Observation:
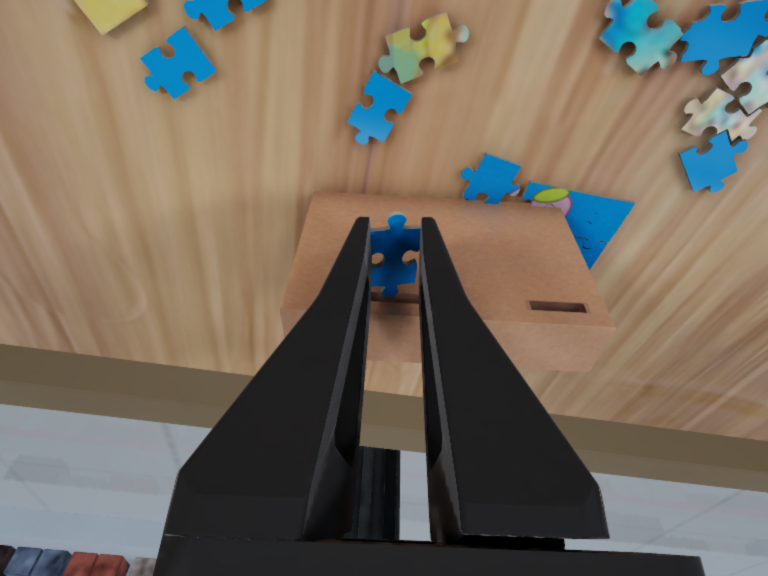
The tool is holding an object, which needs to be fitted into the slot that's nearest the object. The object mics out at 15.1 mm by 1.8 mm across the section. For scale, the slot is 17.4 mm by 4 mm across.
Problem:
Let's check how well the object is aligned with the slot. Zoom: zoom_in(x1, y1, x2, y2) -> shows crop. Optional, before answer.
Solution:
zoom_in(330, 190, 480, 340)
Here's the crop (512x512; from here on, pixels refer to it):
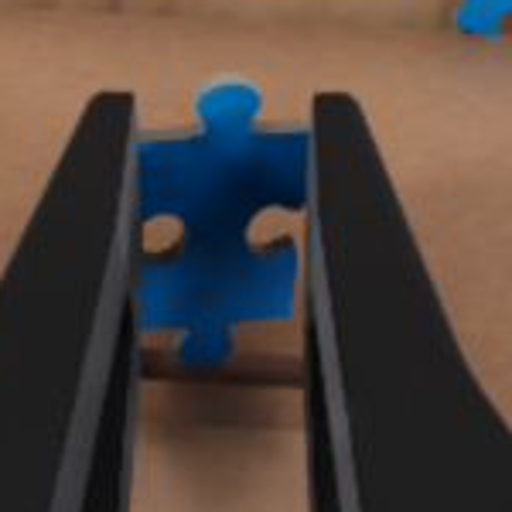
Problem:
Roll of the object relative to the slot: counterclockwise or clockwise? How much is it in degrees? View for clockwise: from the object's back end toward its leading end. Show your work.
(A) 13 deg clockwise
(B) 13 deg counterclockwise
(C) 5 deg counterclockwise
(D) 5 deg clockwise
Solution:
Across its leading end, its midline runs from (175, 361) to (228, 356)
Matched to the slot, that would run from (175, 357) to (229, 360)
So it's rolled about 13° counterclockwise
So: B
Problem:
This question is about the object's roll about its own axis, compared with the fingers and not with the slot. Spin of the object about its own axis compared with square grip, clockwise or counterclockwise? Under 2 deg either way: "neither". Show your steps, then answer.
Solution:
Across its leading end, its midline runs from (175, 361) to (228, 356)
Square in the fingers, that would run from (175, 356) to (229, 360)
So it's rolled about 14° counterclockwise
So: counterclockwise
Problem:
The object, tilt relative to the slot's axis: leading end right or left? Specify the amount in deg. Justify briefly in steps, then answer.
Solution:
Leading end at (202, 358)
30 mm back along its center line: (228, 77)
If it were straight, that would be at (221, 83)
The difference has a component of 6.6 px right
At about 12.83 px/mm, that's 6.6 / 12.83 = 0.5 mm
Its back end leans asin(0.5 / 30) = 1° that way, so its leading end points left
So: 1 deg left
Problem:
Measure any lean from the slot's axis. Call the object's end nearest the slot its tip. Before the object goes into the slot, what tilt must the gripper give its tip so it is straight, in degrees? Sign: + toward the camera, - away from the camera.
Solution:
-2°
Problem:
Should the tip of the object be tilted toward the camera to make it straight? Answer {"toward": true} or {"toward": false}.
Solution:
{"toward": false}
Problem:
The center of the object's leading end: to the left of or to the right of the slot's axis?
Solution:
left
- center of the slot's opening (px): (230, 368)
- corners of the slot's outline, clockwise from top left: (137, 348), (324, 358), (325, 389), (135, 378)
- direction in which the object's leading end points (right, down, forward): [-0.06, 0.74, 0.67]
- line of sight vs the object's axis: 47 deg
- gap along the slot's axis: 1.1 mm
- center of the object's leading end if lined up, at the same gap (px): (231, 360)
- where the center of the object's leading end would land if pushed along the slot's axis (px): (201, 367)
